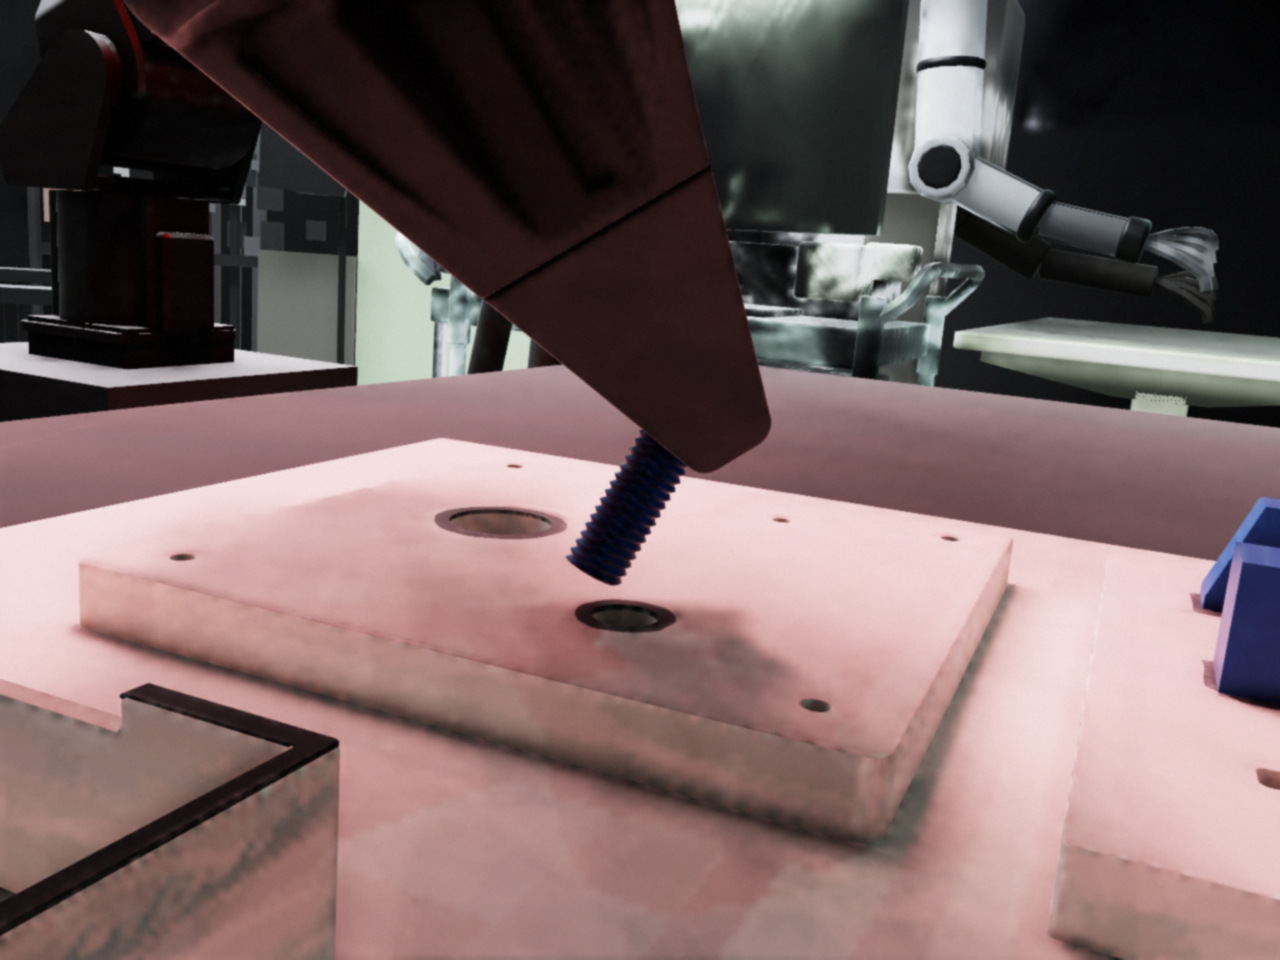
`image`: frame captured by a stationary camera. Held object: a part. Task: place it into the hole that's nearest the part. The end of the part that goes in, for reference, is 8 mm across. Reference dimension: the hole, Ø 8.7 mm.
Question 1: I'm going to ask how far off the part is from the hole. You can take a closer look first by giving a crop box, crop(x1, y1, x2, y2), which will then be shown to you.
crop(480, 460, 750, 730)
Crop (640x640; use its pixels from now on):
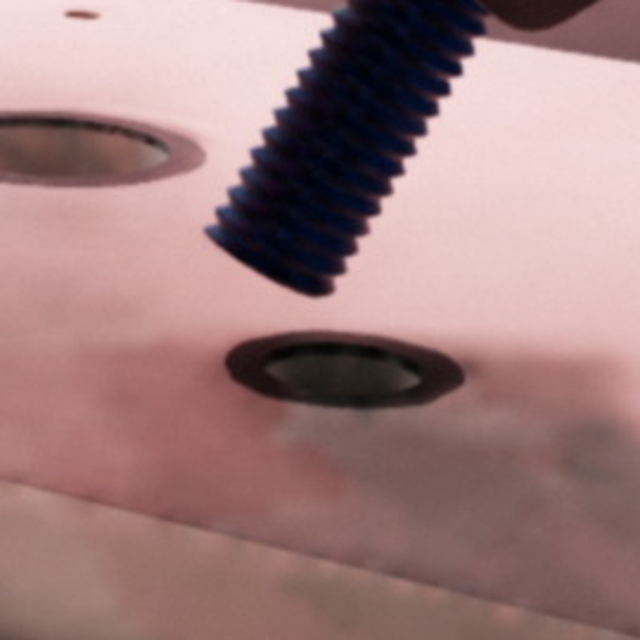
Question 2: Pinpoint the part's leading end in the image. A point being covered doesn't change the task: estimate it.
[267, 263]
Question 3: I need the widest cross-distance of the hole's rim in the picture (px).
163
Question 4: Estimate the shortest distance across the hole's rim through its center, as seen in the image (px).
51
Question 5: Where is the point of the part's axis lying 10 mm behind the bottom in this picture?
[358, 109]
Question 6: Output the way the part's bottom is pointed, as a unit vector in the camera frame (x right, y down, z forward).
[-0.50, 0.86, 0.09]
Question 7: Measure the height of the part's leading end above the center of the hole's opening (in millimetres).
4.4
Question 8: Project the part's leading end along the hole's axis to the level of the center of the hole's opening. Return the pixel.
[261, 339]
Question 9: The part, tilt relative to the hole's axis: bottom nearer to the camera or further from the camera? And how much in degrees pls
5° nearer
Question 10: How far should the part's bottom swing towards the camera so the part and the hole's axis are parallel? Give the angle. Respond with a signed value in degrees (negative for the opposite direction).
-5
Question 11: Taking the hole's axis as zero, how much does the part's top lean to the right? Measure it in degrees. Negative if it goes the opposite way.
26
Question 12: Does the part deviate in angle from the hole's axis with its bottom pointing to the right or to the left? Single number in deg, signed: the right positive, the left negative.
-26
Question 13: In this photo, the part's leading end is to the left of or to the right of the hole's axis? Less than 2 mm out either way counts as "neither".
Left
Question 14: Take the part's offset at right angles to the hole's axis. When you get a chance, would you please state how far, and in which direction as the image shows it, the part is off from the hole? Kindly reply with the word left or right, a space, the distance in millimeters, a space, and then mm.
left 4.6 mm
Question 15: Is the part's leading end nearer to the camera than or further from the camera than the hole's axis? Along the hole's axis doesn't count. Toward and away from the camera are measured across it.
Further
